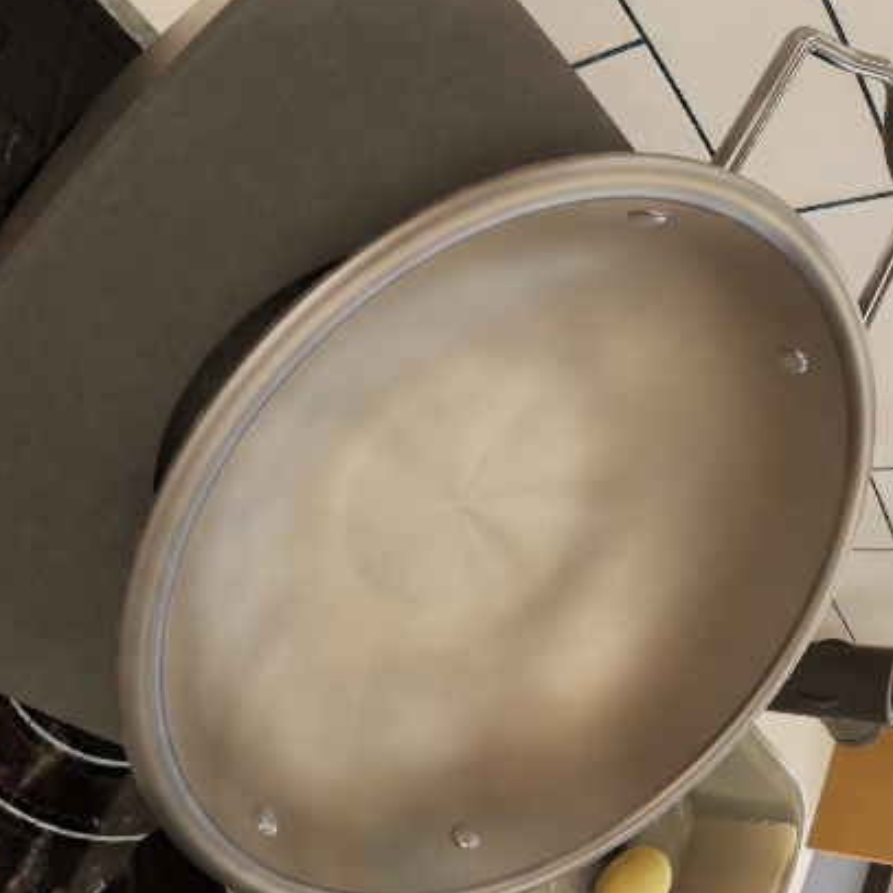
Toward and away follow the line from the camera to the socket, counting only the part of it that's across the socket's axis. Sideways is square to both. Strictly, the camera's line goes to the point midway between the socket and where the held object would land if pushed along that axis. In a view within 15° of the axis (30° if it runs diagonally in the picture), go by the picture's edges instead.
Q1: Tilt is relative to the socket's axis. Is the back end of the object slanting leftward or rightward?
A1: It slants rightward.

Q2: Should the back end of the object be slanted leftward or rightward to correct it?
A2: It should be slanted leftward.

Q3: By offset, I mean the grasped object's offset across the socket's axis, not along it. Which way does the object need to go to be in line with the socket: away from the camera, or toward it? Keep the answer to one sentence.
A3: It needs to go away from the camera.

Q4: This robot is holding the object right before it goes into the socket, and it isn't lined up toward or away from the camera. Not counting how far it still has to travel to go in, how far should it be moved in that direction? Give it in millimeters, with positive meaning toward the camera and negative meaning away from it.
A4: -1.9 mm

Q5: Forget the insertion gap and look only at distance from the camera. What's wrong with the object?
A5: Too close to the camera.

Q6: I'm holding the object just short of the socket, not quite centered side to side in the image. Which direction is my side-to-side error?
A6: Rightward.

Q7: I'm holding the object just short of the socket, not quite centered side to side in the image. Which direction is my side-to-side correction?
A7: Leftward.

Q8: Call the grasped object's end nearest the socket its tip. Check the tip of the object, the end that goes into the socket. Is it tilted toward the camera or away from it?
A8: Away from it

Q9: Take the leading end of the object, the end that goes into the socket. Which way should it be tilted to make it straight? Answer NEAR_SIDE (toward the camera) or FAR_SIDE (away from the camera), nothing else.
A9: NEAR_SIDE
